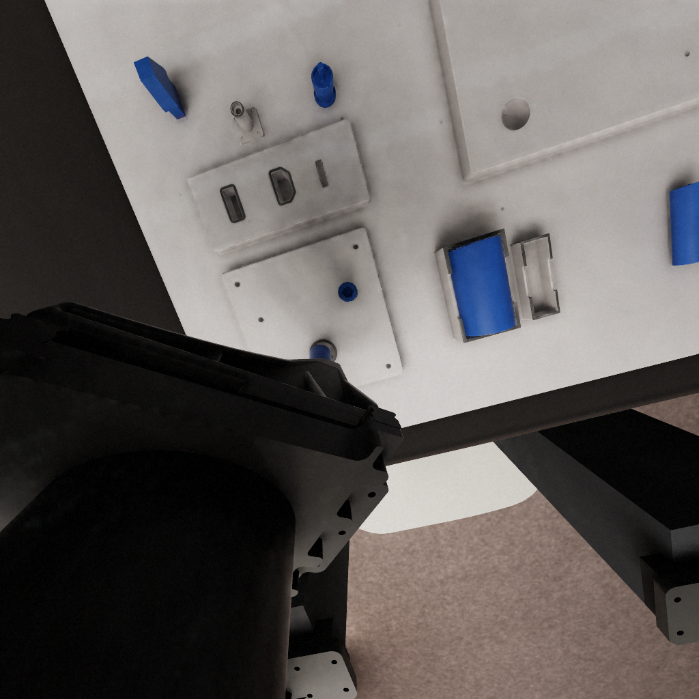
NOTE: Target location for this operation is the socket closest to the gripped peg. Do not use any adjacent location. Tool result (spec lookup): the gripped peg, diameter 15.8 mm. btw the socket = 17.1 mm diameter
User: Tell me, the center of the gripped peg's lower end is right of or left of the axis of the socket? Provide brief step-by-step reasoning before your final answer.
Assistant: Leading end at [320, 353], socket at [323, 353]
Gap along the axis ≈ 4.8 mm
Pushed straight in, it lands at [321, 352]
Its miss has a component of 2.2 px left
Scale that way ≈ 1.3 px/mm
Offset = 2.2 / 1.3 = 1.7 mm
Final answer: Left
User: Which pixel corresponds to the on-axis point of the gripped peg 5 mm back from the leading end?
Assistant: [320, 356]
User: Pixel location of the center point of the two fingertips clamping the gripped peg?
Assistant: [324, 373]
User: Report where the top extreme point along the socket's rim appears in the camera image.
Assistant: [323, 342]
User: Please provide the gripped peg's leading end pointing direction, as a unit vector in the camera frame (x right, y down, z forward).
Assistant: [-0.12, -0.44, 0.89]
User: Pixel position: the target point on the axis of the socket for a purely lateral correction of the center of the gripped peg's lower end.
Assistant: [322, 354]
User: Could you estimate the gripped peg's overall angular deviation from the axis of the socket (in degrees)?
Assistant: 18
